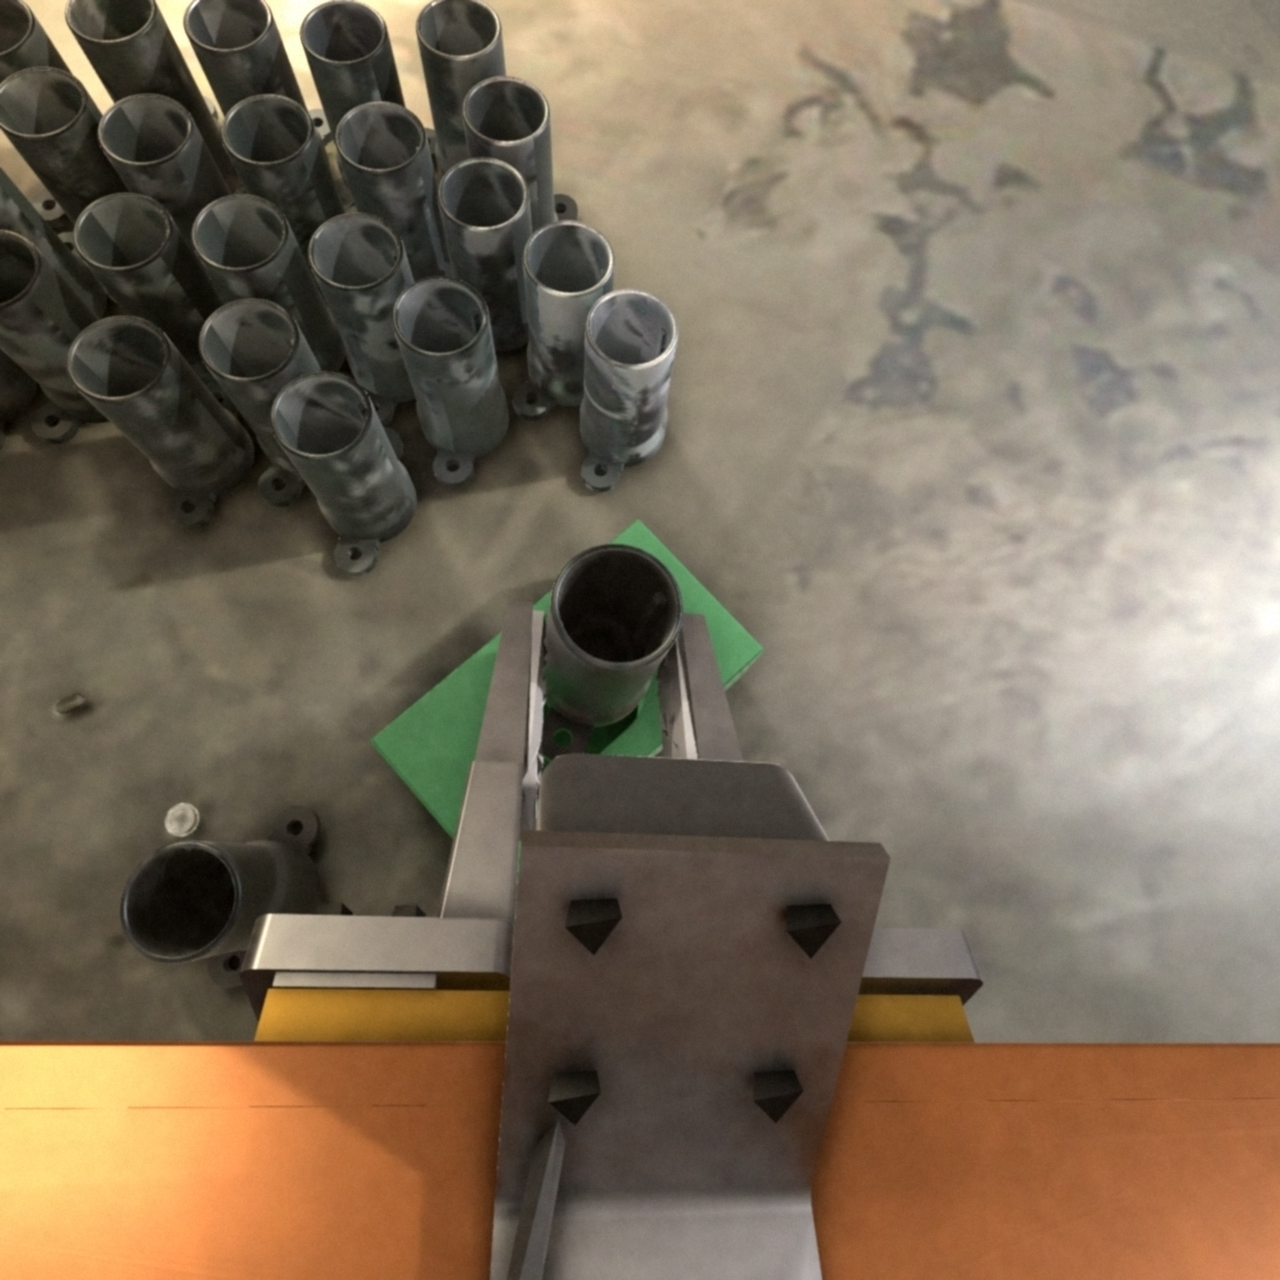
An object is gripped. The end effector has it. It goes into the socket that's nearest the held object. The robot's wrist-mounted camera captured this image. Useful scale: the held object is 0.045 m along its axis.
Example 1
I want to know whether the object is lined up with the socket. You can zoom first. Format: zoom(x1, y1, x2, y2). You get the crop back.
zoom(400, 510, 720, 830)
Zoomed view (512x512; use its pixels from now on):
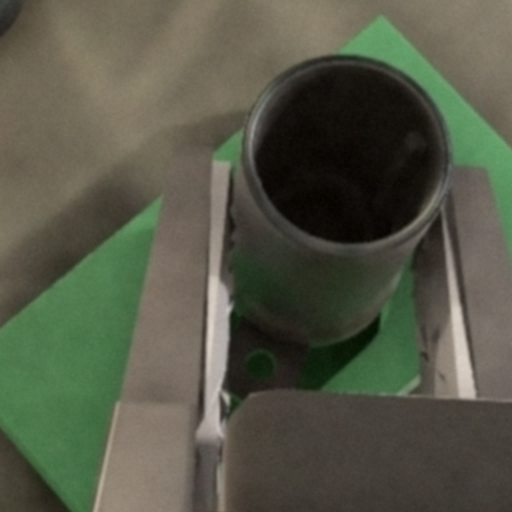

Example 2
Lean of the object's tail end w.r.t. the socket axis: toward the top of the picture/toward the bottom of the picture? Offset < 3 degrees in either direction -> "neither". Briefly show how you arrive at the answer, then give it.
Leading end at (307, 257)
30 mm back along its center line: (332, 193)
If it were straight, that would be at (311, 195)
The difference has a component of 2.5 px toward the top of the picture
At about 8.76 px/mm, that's 2.5 / 8.76 = 0.3 mm
Its tail end leans asin(0.3 / 30) = 1° that way, so its leading end points toward the bottom of the picture
=> neither

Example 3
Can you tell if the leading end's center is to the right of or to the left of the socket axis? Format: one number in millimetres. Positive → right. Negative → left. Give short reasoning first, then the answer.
Leading end at (307, 257), socket at (294, 275)
Gap along the axis ≈ 9.7 mm
Pushed straight in, it lands at (306, 273)
Its miss has a component of 11.4 px right
Scale that way ≈ 7.25 px/mm
Offset = 11.4 / 7.25 = 1.6 mm
=> +1.6

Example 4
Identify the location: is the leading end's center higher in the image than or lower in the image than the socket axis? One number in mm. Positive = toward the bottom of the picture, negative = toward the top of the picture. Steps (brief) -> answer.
Leading end at (307, 257), socket at (294, 275)
Gap along the axis ≈ 9.7 mm
Pushed straight in, it lands at (306, 273)
Its miss has a component of 1.6 px toward the top of the picture
Scale that way ≈ 7.07 px/mm
Offset = 1.6 / 7.07 = 0.2 mm
=> -0.2

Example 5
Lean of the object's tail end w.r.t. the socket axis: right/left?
Right

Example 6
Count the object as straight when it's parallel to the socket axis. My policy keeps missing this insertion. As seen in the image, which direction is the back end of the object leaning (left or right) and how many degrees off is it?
Right, 4 degrees
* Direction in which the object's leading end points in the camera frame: [-0.15, 0.27, 0.95]
